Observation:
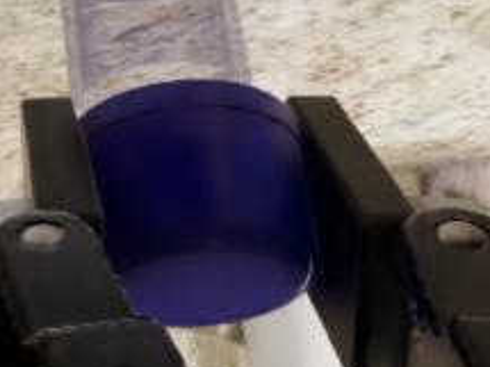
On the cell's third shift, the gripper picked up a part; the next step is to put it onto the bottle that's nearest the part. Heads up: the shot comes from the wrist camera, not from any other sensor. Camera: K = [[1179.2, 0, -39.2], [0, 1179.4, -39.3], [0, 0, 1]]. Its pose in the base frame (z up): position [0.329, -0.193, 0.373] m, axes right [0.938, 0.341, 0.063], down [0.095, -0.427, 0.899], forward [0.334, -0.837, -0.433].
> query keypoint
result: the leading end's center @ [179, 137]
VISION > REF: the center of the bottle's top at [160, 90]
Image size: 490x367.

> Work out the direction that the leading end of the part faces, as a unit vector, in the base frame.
[0.11, -0.17, -0.98]
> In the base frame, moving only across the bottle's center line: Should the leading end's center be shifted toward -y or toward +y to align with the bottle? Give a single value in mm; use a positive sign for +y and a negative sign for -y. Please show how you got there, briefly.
Move to the right ≈ -1.6 mm, along [0.85, 0.52, 0.00]
Move away from the viewer ≈ -1.7 mm, along [0.52, -0.85, 0.00]
y: -1.6 × 0.52 + -1.7 × -0.85 = 0.6 mm
Answer: 0.6
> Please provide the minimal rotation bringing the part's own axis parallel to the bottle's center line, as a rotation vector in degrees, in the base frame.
[10, 7, 0]
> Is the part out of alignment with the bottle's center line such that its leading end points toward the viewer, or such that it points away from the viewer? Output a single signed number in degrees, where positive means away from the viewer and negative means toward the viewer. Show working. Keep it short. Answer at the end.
If it were straight, the part would be seen about 74° from end-on
It's seen about 62° from end-on
Its back end leans 74 - 62 = 12° toward the viewer, so its leading end points away from the viewer
Answer: 12
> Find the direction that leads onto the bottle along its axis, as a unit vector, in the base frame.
[0.00, 0.00, -1.00]
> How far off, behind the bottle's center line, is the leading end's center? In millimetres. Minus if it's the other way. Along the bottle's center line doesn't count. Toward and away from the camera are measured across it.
1.7
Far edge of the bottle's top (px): [164, 117]
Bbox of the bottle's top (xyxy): [70, 57, 252, 119]
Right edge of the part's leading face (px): [295, 124]
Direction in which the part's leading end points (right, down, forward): [-0.01, -0.80, 0.60]
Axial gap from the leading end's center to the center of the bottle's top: 6.4 mm
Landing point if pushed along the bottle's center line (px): [172, 92]
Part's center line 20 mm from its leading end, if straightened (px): [201, 285]
